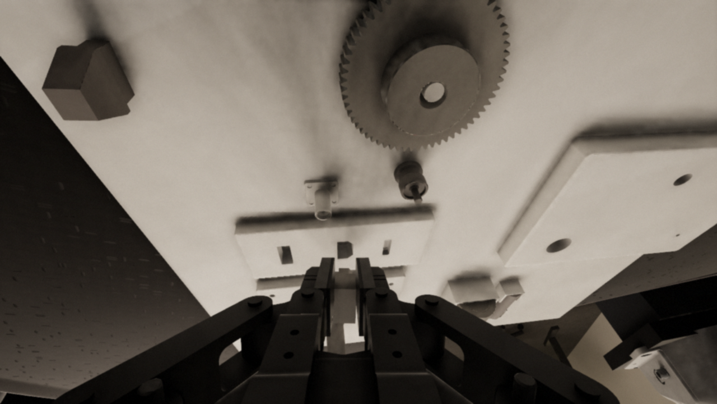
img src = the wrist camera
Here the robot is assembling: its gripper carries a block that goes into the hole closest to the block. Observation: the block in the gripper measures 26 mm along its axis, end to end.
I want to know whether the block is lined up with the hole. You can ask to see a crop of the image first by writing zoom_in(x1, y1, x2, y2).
zoom_in(240, 230, 380, 370)
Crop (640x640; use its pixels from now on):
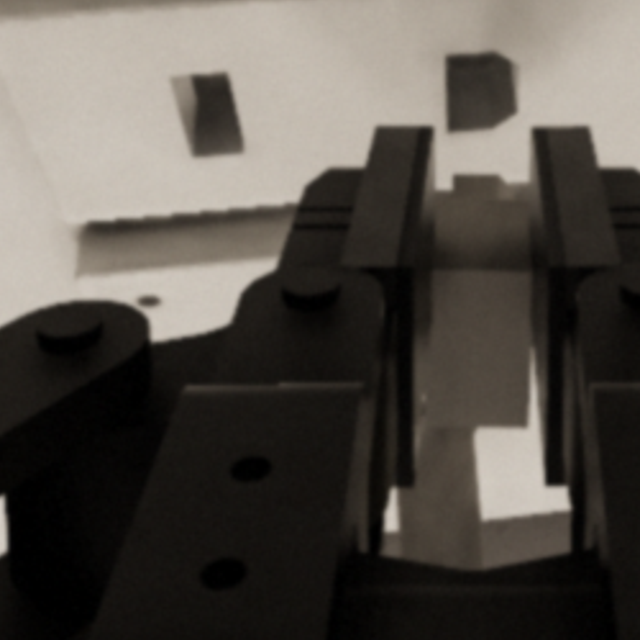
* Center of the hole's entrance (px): [482, 93]
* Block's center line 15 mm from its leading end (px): [480, 295]
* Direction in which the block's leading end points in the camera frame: [-0.03, -0.28, 0.96]
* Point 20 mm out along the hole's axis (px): [497, 223]
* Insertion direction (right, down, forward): [-0.12, -0.72, 0.69]
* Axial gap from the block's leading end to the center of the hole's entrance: 16.7 mm
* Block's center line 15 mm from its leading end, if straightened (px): [492, 337]
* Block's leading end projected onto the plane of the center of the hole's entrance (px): [471, 124]
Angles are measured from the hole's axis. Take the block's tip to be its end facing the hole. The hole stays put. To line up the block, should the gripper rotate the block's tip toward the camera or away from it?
Rotate the tip 30° toward the camera.
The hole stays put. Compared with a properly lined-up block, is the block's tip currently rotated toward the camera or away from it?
The tip is rotated 30° away from the camera.
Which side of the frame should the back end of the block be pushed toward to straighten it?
Right
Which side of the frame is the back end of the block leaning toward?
Left
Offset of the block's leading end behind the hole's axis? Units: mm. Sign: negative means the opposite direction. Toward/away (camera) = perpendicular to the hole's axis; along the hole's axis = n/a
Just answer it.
7.3
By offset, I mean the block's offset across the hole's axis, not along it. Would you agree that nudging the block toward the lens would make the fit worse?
No
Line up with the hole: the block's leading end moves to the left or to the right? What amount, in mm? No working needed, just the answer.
2.1 mm right
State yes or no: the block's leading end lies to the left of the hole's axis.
Yes
